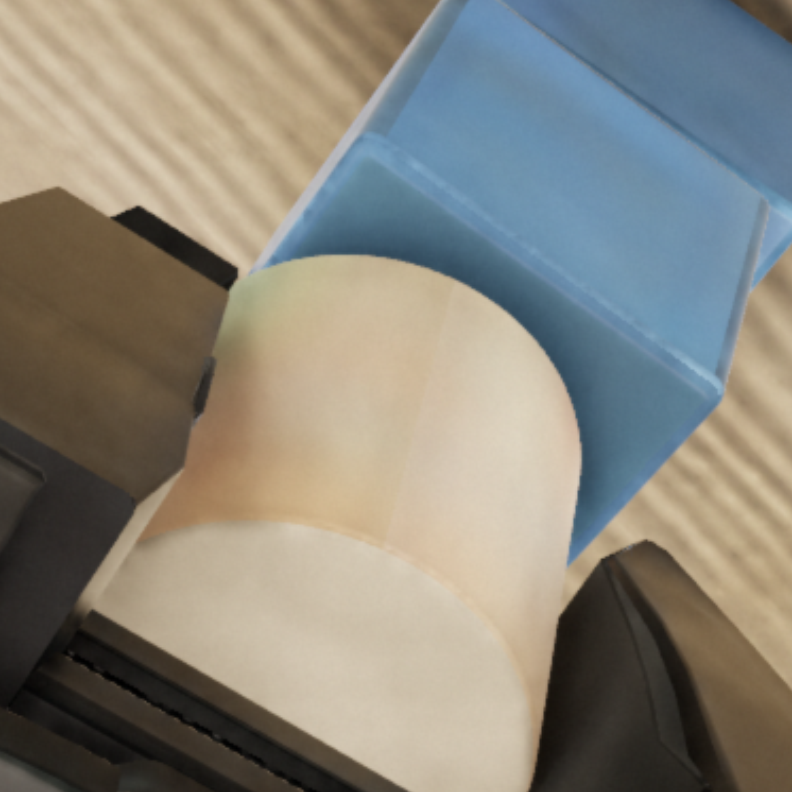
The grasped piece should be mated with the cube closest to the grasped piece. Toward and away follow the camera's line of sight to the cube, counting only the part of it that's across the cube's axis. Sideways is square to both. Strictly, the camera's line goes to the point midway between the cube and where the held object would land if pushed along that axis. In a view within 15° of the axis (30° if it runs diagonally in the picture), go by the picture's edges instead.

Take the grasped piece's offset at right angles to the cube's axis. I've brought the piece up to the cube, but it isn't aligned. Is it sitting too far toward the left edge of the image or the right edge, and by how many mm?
The left edge, 2.9 mm

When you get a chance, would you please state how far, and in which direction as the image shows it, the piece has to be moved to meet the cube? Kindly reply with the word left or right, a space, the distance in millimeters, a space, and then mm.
right 2.9 mm

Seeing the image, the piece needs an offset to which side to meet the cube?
The right

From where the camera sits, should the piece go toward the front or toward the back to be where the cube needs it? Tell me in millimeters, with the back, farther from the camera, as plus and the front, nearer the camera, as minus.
-2.4 mm

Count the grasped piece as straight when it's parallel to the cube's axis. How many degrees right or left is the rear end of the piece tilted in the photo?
5° right.

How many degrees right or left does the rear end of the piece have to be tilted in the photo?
5° left.
